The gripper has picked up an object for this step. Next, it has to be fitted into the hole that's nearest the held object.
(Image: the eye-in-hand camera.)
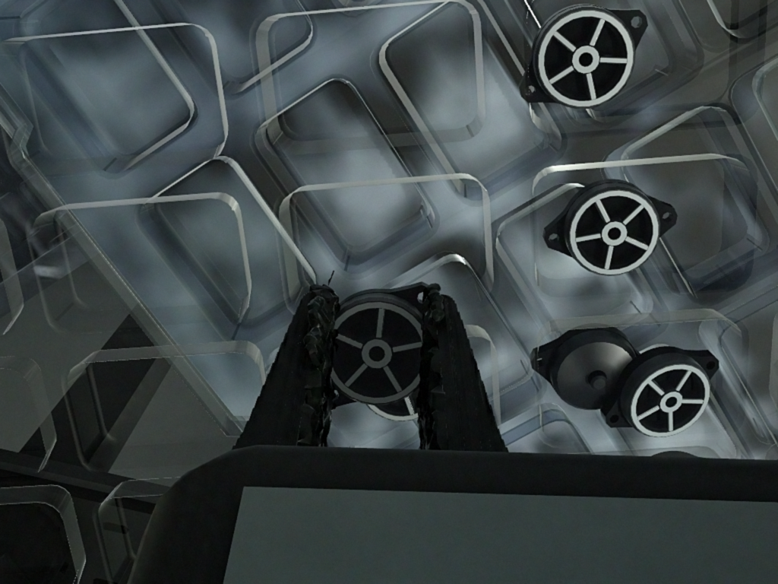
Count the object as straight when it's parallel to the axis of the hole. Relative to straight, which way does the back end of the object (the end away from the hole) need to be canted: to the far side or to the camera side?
Far side

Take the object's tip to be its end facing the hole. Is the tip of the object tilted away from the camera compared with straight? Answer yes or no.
yes

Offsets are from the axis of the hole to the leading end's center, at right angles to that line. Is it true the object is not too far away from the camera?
No

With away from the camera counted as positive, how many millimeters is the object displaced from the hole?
7.6 mm

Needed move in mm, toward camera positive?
7.6 mm
